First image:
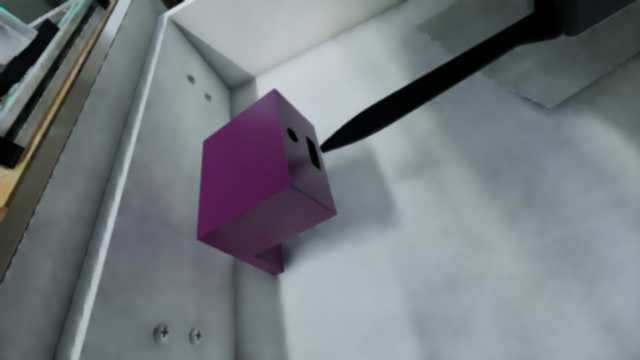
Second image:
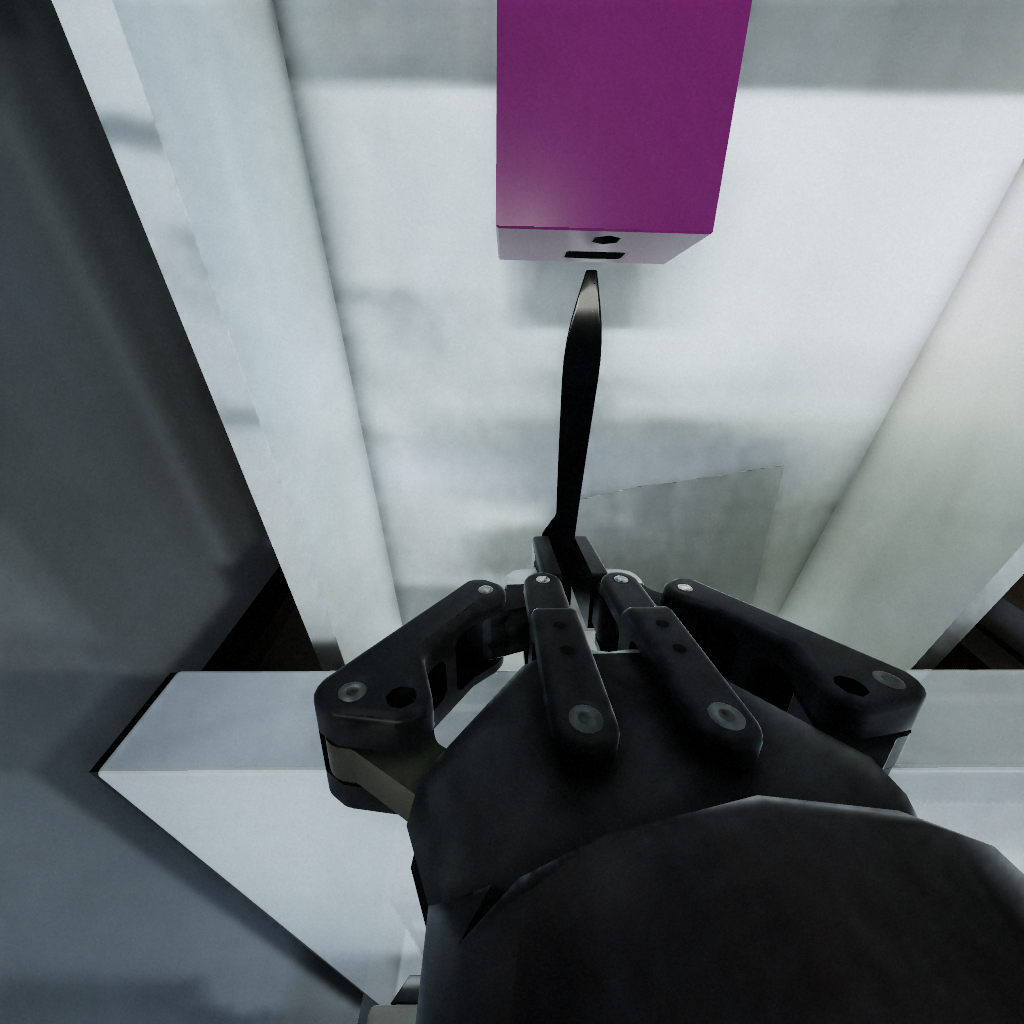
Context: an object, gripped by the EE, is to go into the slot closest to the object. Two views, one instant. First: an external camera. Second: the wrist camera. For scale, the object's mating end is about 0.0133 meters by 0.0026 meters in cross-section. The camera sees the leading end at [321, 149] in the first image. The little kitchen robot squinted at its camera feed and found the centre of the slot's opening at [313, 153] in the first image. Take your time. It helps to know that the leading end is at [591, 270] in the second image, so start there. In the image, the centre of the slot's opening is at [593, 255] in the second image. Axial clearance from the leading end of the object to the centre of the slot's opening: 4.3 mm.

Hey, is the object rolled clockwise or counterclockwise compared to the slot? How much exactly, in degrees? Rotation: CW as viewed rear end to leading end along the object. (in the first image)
8° counterclockwise
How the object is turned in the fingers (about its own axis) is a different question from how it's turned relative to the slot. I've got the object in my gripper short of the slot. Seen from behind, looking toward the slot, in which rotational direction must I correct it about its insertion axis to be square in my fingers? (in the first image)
Clockwise
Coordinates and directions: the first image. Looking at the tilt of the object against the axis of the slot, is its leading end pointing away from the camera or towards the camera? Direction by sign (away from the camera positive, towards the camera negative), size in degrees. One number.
2
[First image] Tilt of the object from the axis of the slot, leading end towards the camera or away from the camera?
away
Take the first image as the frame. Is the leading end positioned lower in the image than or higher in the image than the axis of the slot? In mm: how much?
1 mm lower
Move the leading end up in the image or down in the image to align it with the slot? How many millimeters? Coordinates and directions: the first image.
1 mm up
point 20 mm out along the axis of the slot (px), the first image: [347, 132]
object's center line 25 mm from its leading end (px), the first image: [365, 123]
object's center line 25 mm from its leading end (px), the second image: [583, 350]
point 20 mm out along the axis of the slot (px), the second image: [588, 321]
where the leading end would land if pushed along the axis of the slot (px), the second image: [592, 255]
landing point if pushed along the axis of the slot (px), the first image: [314, 154]
